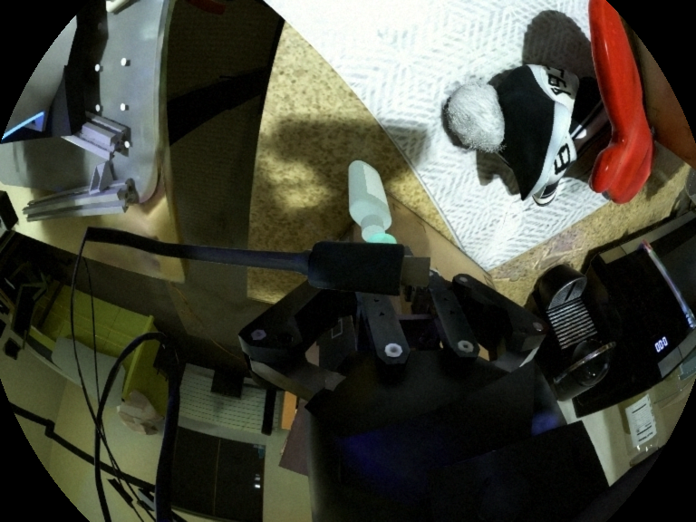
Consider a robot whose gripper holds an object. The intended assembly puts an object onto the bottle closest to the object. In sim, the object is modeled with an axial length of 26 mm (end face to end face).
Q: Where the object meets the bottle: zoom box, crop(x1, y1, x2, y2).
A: crop(310, 190, 410, 290)
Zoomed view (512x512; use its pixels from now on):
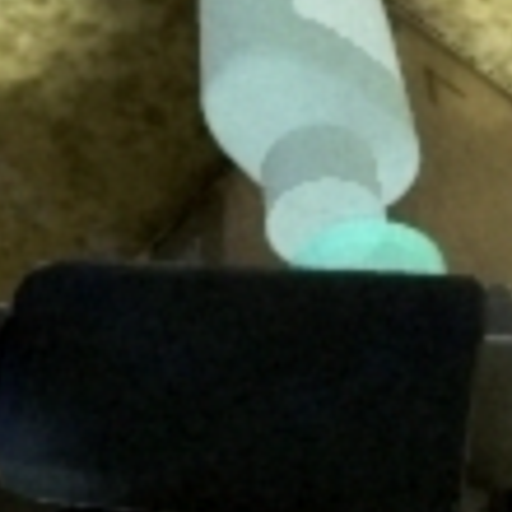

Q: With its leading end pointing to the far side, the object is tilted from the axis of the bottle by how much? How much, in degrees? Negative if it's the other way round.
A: -1

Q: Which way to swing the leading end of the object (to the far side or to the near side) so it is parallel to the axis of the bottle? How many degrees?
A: 1° to the far side

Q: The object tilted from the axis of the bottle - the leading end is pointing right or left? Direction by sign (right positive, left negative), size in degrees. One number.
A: 0

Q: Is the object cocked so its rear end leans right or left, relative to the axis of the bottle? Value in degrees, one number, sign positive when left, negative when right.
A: 0

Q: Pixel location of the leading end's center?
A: x=364, y=280

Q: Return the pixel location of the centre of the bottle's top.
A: x=326, y=225

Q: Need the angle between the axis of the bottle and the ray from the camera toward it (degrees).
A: 41

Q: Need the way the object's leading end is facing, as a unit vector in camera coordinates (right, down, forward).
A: [-0.02, -0.73, 0.68]

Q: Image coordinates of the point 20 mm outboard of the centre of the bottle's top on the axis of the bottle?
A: x=339, y=321

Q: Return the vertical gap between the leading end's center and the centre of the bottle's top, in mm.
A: 12.7

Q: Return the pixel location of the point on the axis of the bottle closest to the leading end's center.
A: x=334, y=285

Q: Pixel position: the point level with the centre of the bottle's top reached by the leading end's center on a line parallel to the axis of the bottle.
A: x=355, y=220
